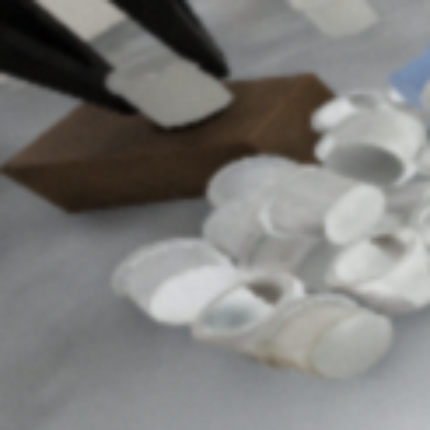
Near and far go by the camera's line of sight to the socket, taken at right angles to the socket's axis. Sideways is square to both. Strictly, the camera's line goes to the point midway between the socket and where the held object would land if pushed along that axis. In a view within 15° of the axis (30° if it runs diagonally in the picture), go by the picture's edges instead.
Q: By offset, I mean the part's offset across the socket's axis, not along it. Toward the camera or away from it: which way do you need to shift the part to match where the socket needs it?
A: Away

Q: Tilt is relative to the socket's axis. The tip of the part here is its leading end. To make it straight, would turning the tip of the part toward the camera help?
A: No
